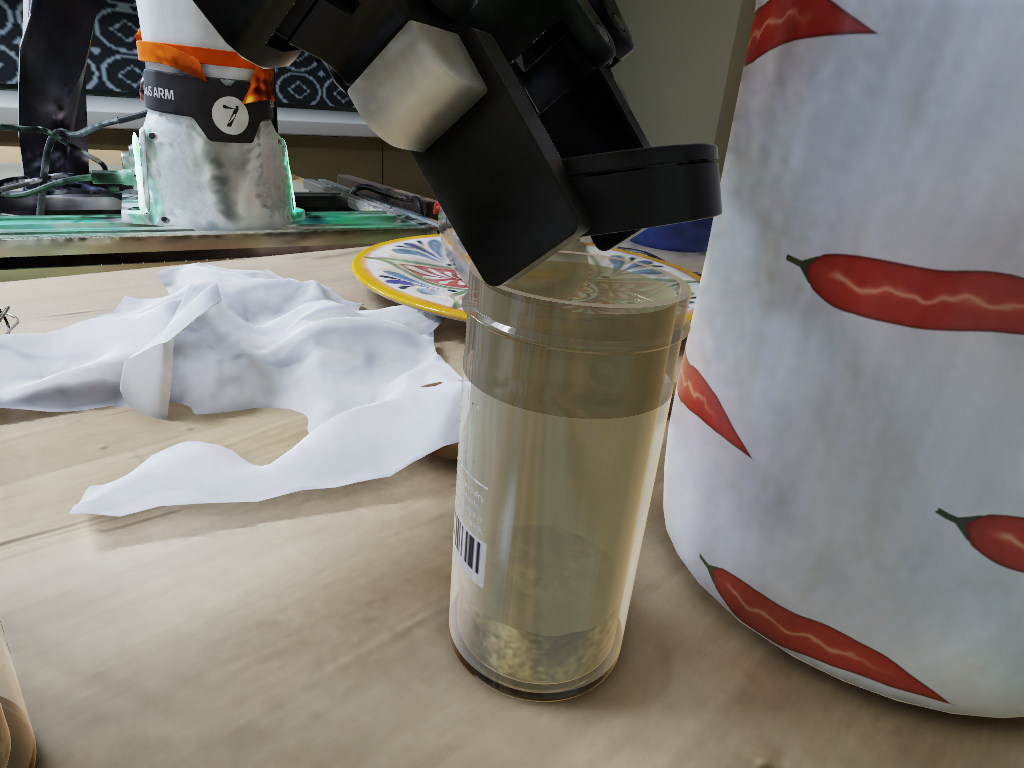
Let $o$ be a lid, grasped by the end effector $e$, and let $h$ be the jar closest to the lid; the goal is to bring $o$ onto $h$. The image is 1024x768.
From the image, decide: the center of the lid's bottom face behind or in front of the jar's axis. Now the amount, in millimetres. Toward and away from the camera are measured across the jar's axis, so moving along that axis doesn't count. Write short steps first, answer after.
Bottom at (594, 230), jar at (579, 274)
Gap along the axis ≈ 8.6 mm
Pushed straight on, it lands at (588, 271)
Its miss has a component of 4.3 px away from the viewer
Scale that way ≈ 1.1 px/mm
Offset = 4.3 / 1.1 = 3.9 mm
Final answer: 3.9 mm behind
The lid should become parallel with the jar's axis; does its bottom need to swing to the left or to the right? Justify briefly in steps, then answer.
Bottom at (594, 230)
10 mm back along its center line: (589, 180)
If it were straight, that would be at (600, 180)
The difference has a component of 11.4 px to the left
At about 4.97 px/mm, that's 11.4 / 4.97 = 2.3 mm
Its tail end leans asin(2.3 / 10) = 13° that way, so its bottom points to the right
Final answer: left
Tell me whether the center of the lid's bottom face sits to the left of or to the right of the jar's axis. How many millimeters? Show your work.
Bottom at (594, 230), jar at (579, 274)
Gap along the axis ≈ 8.6 mm
Pushed straight on, it lands at (588, 271)
Its miss has a component of 8.6 px to the right
Scale that way ≈ 4.78 px/mm
Offset = 8.6 / 4.78 = 1.8 mm
Final answer: 1.8 mm right
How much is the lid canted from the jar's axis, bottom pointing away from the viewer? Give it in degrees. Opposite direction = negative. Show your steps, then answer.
Bottom at (594, 230)
10 mm back along its center line: (589, 180)
If it were straight, that would be at (600, 180)
The difference has a component of 0.6 px away from the viewer
At about 0.49 px/mm, that's 0.6 / 0.49 = 1.2 mm
Its tail end leans asin(1.2 / 10) = 7° that way, so its bottom points toward the viewer
Final answer: -7
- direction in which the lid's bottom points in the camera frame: [0.13, 0.96, 0.25]
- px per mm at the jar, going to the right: 4.8
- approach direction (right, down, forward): [-0.08, 0.91, 0.40]
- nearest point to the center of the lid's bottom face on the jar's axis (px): (584, 232)
